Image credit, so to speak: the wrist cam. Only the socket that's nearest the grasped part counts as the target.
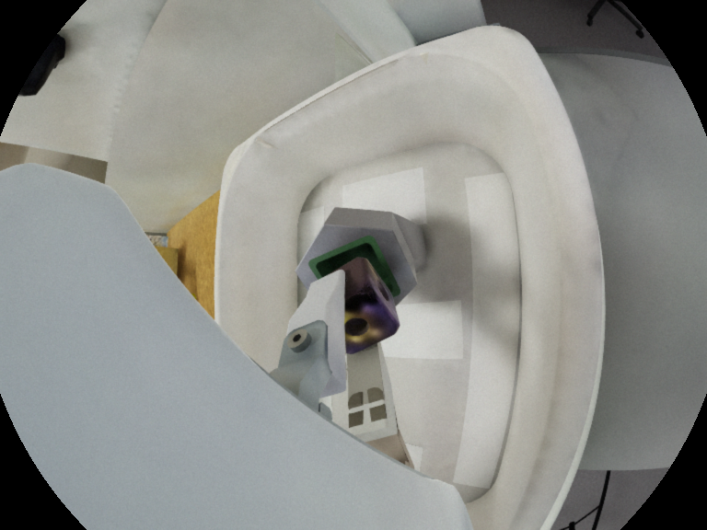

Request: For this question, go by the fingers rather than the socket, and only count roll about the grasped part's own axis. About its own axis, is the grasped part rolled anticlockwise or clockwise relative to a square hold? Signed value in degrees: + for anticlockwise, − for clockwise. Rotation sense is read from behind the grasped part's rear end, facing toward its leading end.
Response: +6
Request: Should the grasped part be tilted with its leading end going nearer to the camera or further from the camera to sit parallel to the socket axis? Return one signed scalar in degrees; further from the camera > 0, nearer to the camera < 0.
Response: -2
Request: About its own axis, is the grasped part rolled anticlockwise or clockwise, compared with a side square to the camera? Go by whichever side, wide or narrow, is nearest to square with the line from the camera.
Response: anticlockwise
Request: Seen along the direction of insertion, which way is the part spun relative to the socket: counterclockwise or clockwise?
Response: It's spun counterclockwise.
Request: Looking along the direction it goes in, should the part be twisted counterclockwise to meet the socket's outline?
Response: No.
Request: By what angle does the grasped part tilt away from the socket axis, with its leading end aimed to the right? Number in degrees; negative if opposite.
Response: -9
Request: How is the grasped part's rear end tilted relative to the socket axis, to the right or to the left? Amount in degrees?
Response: right, 9°
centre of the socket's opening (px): [354, 278]
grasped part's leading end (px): [353, 287]
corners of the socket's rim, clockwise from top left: [314, 264], [369, 241], [395, 291], [342, 309]
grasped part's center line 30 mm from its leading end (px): [356, 321]
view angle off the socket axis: 33°
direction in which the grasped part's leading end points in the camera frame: [-0.04, -0.49, 0.87]
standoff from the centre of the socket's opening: 10.0 mm
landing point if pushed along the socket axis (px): [355, 278]
